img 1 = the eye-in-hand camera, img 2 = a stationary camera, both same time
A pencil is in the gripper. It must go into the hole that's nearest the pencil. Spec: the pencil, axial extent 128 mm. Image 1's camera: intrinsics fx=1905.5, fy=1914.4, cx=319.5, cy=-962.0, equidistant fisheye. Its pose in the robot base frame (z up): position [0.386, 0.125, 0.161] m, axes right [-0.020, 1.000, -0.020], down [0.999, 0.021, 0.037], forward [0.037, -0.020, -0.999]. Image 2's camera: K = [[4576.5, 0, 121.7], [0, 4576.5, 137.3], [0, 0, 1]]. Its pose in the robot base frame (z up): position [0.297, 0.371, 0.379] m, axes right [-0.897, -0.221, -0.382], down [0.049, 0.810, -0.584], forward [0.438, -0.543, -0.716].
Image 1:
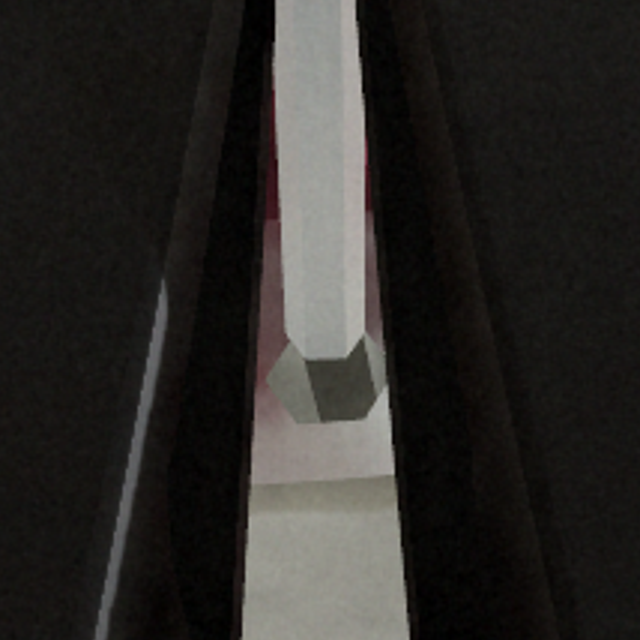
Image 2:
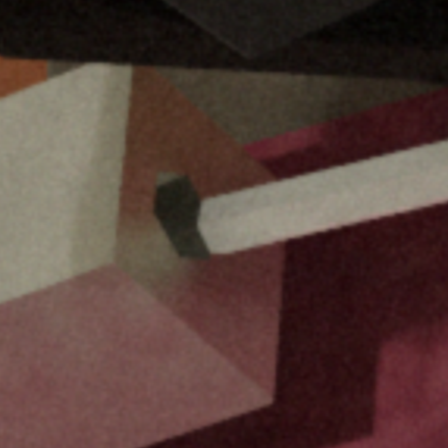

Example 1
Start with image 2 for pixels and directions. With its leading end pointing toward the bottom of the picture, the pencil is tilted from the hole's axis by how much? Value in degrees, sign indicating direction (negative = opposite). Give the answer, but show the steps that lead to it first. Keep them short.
Leading end at (215, 226)
20 mm back along its center line: (379, 187)
If it were straight, that would be at (379, 166)
The difference has a component of 19.0 px toward the bottom of the picture
At about 10.16 px/mm, that's 19.0 / 10.16 = 1.9 mm
Its back end leans asin(1.9 / 20) = 5° that way, so its leading end points toward the top of the picture
Answer: -5
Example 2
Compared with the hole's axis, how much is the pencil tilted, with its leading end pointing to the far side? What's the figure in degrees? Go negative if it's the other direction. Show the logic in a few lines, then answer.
If it were straight, the pencil would be seen about 60° from end-on
It's seen about 56° from end-on
Its back end leans 60 - 56 = 4° to the near side, so its leading end points to the far side
Answer: 4
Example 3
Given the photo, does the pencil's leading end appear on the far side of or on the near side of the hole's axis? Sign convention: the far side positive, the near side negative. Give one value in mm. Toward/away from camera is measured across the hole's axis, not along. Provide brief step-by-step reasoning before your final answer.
Image 2: leading end at (215, 226), hole at (183, 216)
Image 1: leading end at (325, 332), hole at (330, 374)
Let g be the gap along the axis, d the offset away from image 2's camera, and s the offset downward in image 2
s ≈ 2.1 mm
In image 2 it looks 2.6 mm out along the axis: 0.86 g + 0.51 d = 2.6
In image 1 it looks 0.4 mm across the axis (right is positive): -0.55 d + 0.84 s = 0.4
Solving: g = 1.6 mm, d = 2.5 mm
Answer: 2.5
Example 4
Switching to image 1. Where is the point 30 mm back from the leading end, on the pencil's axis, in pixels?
(319, 87)
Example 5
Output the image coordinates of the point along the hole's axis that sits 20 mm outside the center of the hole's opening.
(294, 227)
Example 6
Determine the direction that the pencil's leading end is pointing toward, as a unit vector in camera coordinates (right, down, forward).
[0.02, 0.97, 0.26]
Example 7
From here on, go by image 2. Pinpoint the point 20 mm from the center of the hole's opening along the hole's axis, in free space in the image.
(347, 155)
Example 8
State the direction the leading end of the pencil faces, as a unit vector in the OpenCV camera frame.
[-0.79, 0.20, 0.57]
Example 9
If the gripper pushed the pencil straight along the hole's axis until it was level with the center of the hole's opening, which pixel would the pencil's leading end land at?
(201, 231)
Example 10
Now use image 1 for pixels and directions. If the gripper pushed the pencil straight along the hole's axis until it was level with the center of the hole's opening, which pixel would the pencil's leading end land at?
(328, 344)
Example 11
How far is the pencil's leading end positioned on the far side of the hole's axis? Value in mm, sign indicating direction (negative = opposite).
3.1
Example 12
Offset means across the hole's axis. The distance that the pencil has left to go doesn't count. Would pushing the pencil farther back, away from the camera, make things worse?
Yes
